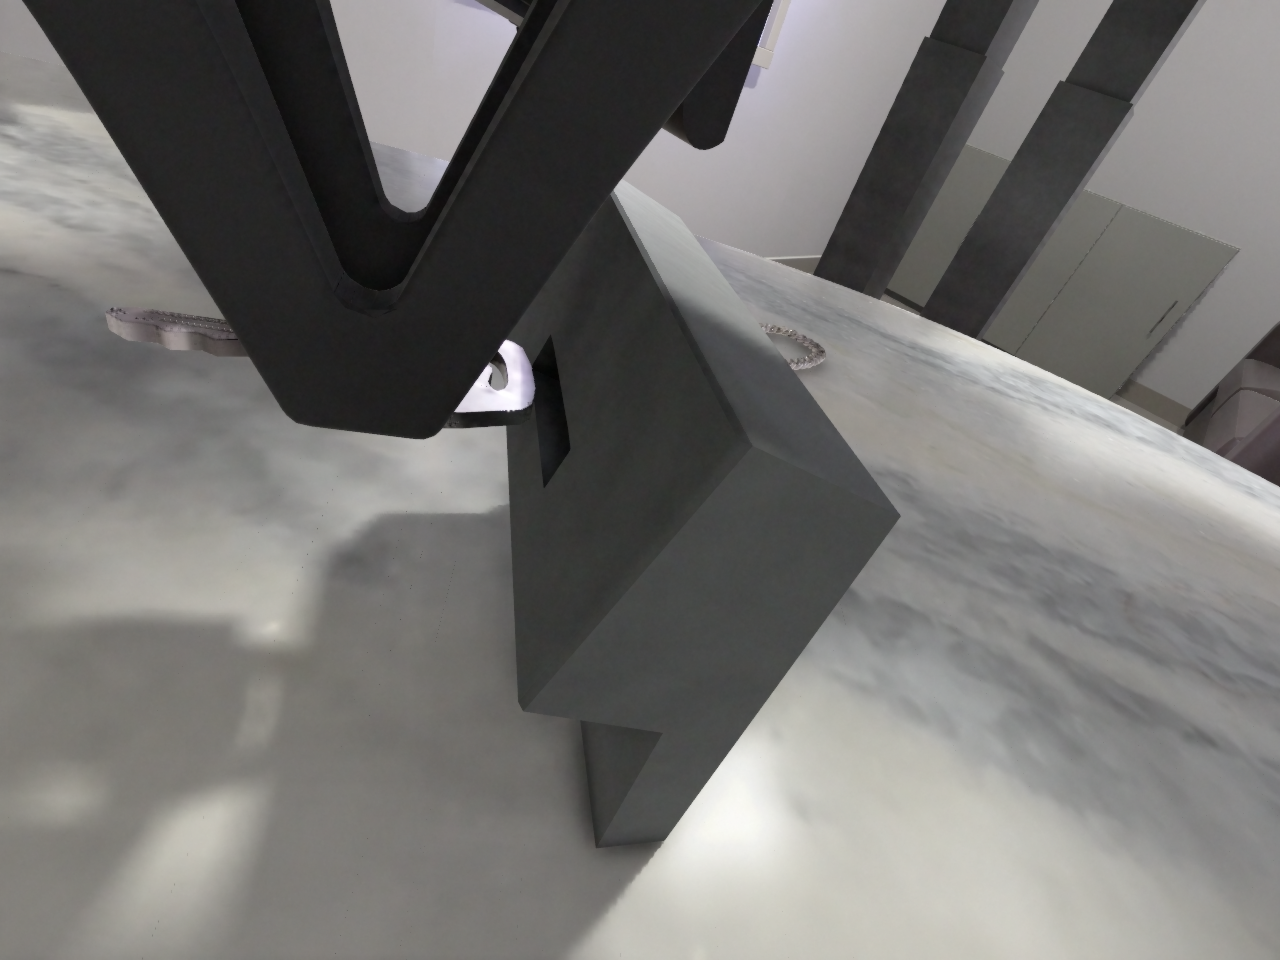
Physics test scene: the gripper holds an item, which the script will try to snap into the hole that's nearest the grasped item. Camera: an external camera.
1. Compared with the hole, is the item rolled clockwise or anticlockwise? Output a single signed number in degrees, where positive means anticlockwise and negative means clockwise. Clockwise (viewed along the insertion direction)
2
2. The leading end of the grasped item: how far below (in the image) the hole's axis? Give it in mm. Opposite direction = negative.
-1
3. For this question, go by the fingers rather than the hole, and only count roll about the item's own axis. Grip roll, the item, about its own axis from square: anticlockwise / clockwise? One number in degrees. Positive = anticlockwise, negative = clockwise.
-2
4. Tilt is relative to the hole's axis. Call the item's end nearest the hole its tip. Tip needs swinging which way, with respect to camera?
Away from the camera.
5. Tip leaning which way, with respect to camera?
Toward the camera.
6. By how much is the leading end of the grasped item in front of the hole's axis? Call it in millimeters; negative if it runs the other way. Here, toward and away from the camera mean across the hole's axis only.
-3
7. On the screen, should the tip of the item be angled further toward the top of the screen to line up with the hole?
No
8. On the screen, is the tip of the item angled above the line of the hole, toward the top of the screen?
Yes
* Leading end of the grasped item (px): (533, 384)
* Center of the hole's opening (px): (548, 402)
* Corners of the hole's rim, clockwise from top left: (551, 332), (571, 448), (543, 489), (530, 368)
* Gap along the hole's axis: 2 mm
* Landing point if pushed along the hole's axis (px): (546, 389)
